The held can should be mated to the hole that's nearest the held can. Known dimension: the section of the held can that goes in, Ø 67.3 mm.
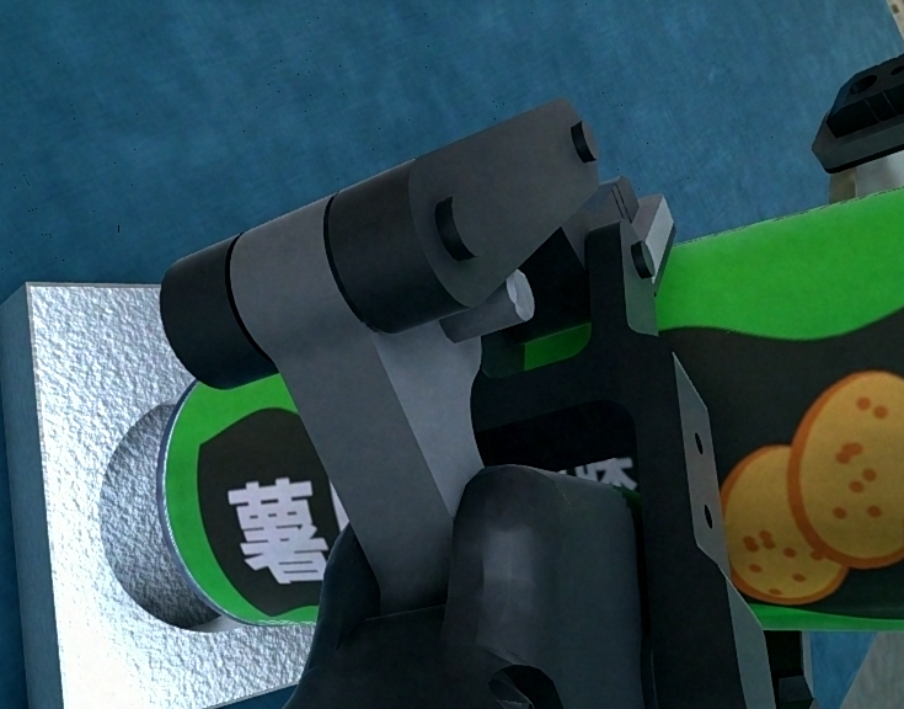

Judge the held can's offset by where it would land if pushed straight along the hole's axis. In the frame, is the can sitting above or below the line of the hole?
Above

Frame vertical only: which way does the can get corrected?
Toward the bottom

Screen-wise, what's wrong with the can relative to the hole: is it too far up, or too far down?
It's too far up on the screen.

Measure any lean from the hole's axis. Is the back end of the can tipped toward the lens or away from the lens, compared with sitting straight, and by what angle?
Away from the lens, 13°

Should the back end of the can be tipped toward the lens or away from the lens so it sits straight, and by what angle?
Toward the lens, 13°

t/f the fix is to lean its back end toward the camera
true

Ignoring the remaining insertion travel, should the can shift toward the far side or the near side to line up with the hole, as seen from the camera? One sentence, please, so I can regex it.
It should shift toward the far side.
